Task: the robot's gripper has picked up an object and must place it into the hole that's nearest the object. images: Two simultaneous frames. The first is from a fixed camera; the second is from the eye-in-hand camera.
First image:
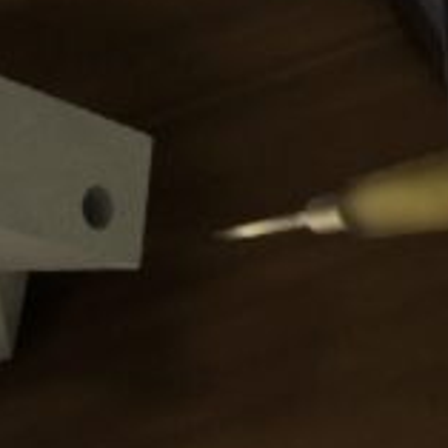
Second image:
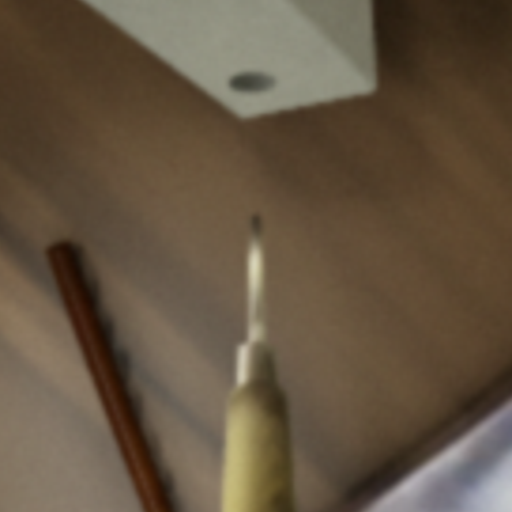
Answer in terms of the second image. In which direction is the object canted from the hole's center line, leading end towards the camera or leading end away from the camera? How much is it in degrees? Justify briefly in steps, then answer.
If it were straight, the object would be seen about 73° from end-on
It's seen about 61° from end-on
Its rear end leans 73 - 61 = 12° towards the camera, so its leading end points away from the camera
=> 12° away
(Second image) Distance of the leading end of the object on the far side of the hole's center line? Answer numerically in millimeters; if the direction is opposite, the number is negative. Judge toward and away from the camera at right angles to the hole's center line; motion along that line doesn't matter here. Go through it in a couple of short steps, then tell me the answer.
The second image: leading end at [255, 213], hole at [252, 82]
The first image: leading end at [212, 237], hole at [97, 207]
Let g be the gap along the axis, d the offset away from the second image's camera, and s the offset to the right in the second image
s ≈ 0.0 mm
In the second image it looks 14.9 mm out along the axis: 0.92 g + 0.4 d = 14.9
In the first image it looks 4.4 mm across the axis (down is positive): 0.65 d - 0.76 s = 4.4
Solving: g = 13.3 mm, d = 6.8 mm
=> 6.8
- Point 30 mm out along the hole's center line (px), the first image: [306, 194]
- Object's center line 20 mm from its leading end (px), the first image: [342, 211]
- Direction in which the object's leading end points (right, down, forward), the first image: [-0.57, 0.20, 0.79]
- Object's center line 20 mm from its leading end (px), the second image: [258, 377]
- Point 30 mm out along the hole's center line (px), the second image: [259, 346]
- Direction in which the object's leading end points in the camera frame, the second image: [-0.03, -0.85, 0.52]
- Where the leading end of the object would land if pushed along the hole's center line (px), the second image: [253, 106]
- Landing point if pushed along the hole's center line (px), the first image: [128, 241]
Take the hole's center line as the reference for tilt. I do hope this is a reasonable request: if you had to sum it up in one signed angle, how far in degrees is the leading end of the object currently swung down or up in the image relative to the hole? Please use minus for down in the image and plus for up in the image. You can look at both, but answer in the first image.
-7°
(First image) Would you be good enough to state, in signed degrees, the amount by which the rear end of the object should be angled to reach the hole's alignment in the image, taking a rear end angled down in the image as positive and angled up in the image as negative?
+7°
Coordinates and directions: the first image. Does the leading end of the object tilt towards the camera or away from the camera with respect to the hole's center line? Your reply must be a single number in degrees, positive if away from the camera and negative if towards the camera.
9
